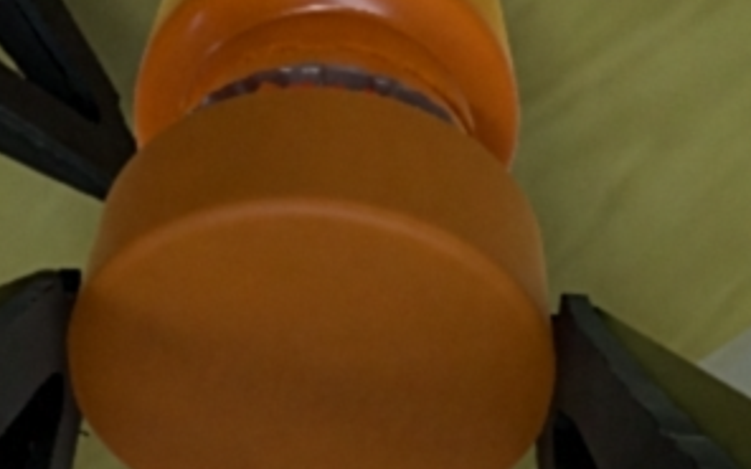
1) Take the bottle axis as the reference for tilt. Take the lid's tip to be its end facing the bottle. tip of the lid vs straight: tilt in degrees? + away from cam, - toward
-4.6°
